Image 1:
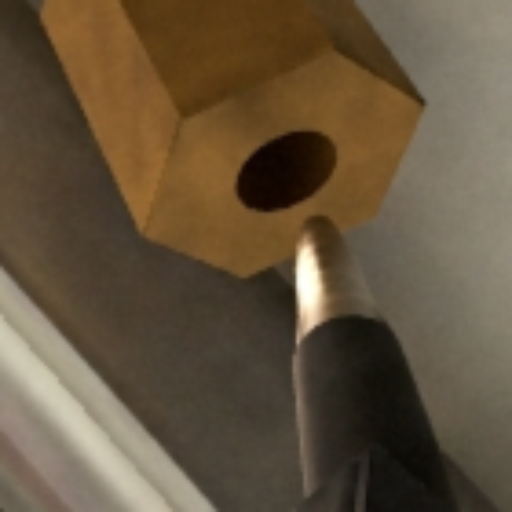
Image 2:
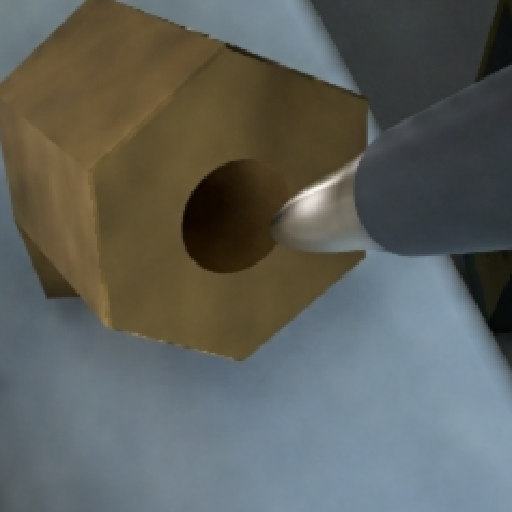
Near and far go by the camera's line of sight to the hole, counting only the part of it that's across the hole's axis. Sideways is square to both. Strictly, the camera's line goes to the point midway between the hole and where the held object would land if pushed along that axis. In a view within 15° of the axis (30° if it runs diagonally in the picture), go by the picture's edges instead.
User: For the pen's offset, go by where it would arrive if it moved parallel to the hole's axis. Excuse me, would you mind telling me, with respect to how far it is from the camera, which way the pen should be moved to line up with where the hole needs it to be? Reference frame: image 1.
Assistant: Farther from the camera
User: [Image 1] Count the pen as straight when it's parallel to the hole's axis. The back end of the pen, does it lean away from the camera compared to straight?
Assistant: No
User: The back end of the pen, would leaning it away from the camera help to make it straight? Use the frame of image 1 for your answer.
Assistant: Yes
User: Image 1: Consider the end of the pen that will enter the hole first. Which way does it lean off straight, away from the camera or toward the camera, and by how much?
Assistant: Away from the camera, 24°
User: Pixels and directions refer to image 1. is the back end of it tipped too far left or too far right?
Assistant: left
